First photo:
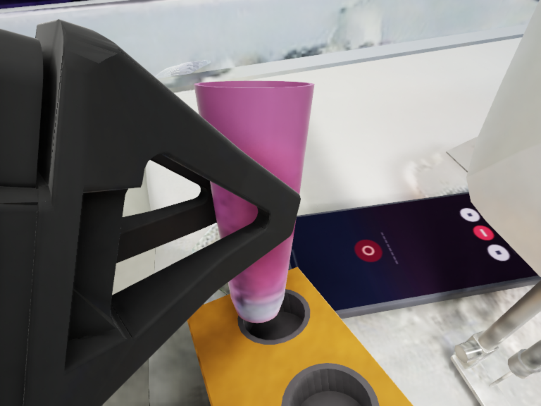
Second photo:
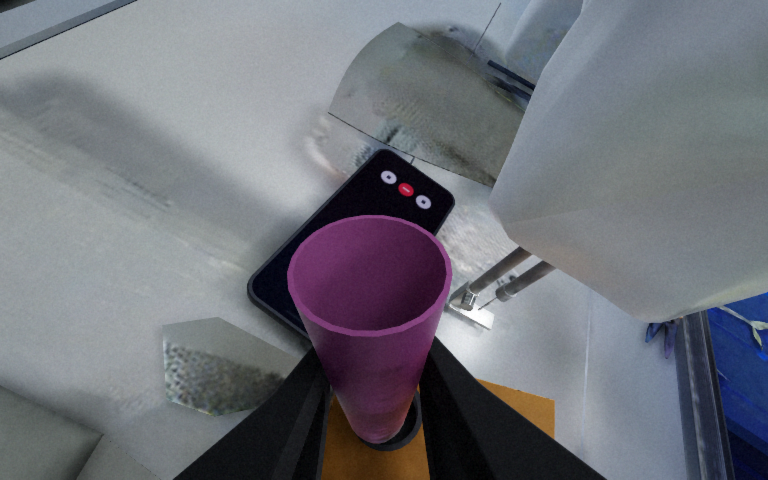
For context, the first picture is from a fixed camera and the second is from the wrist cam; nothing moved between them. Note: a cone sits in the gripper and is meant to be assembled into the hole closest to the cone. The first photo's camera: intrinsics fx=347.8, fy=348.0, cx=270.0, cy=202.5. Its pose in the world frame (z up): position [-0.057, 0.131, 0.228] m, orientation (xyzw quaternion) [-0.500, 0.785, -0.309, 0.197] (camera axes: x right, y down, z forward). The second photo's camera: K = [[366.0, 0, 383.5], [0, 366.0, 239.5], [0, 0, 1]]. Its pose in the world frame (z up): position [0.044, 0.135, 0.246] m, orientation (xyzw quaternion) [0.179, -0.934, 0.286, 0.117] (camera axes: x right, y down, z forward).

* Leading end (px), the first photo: (257, 308)
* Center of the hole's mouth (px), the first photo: (273, 314)
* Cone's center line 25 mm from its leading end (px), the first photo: (257, 253)
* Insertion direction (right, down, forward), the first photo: [0.15, 0.87, 0.47]
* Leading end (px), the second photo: (377, 419)
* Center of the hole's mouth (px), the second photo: (386, 408)
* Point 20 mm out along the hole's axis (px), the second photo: (385, 395)
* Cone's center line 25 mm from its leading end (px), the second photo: (376, 389)
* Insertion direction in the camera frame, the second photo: [0.02, 0.60, 0.80]
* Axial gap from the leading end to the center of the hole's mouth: 4.5 mm
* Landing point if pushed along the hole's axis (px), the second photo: (377, 421)
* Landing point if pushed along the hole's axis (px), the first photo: (259, 316)
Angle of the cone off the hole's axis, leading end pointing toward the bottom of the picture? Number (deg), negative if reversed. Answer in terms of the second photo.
10
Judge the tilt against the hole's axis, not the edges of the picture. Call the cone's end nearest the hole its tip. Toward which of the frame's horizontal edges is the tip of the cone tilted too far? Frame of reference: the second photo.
Toward the bottom edge
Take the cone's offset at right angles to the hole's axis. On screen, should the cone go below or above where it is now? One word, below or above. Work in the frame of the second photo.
above
